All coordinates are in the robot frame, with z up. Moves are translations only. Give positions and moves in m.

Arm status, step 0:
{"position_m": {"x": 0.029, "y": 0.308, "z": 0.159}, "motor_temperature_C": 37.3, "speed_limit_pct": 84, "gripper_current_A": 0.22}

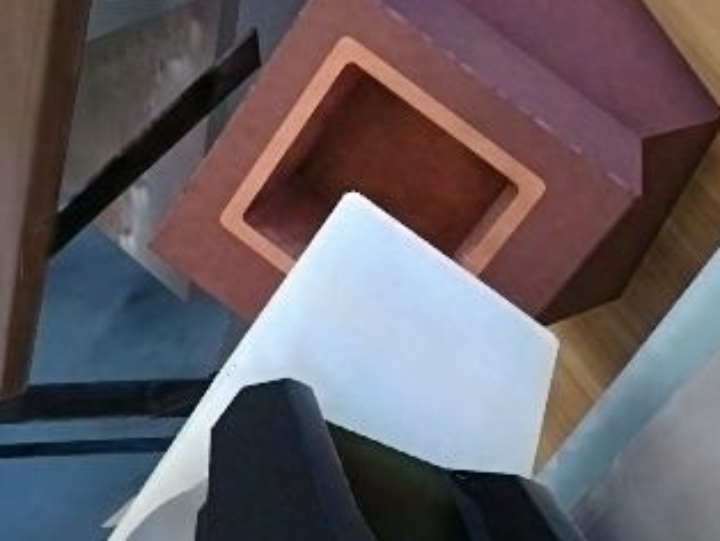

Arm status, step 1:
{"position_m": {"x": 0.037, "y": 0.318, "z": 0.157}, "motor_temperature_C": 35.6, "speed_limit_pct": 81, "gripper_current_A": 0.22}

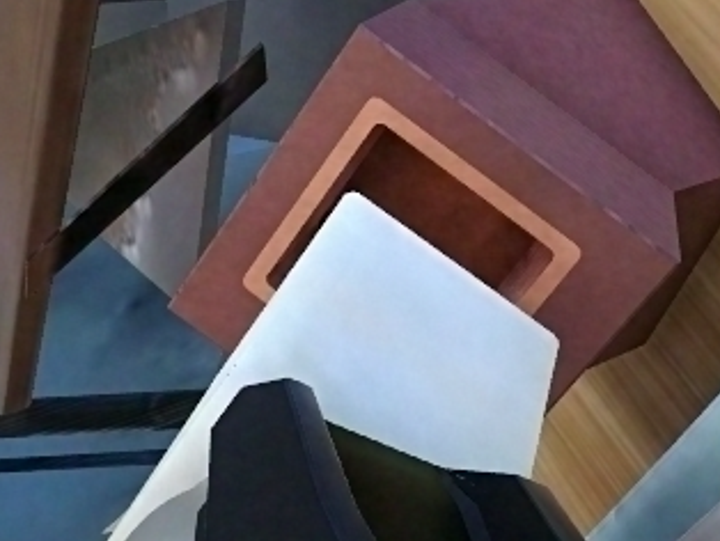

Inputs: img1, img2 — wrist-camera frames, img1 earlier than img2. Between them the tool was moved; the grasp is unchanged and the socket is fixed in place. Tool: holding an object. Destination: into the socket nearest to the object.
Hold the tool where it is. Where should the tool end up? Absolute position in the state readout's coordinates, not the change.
{"x": 0.037, "y": 0.318, "z": 0.157}
